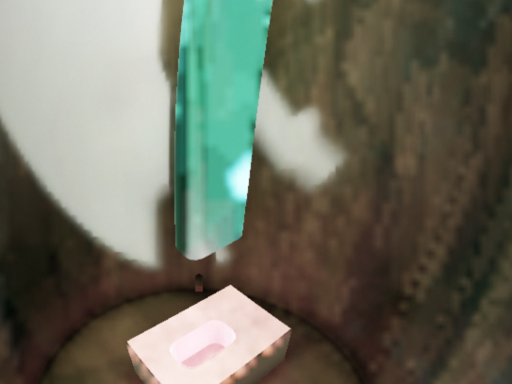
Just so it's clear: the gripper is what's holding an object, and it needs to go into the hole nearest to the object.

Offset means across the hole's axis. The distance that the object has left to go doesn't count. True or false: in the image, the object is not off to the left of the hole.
True
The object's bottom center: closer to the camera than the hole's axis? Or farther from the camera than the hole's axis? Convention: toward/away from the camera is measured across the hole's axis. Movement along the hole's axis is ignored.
Farther
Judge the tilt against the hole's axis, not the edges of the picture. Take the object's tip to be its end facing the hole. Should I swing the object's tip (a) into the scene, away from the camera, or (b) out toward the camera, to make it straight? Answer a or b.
b
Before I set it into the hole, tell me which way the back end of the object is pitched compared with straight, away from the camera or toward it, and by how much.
Toward the camera by 8°
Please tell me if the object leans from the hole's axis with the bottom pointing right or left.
Left
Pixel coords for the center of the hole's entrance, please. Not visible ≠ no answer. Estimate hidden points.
(203, 342)
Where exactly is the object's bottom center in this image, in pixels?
(210, 239)
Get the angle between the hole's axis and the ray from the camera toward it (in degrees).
39
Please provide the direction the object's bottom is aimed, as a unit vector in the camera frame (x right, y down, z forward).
[-0.16, 0.77, 0.62]
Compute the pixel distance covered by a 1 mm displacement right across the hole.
3.8
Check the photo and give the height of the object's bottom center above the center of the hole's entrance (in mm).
29.0
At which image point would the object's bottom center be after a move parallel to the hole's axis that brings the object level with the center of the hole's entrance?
(209, 327)
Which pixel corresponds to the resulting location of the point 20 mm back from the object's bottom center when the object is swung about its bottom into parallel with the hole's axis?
(213, 150)
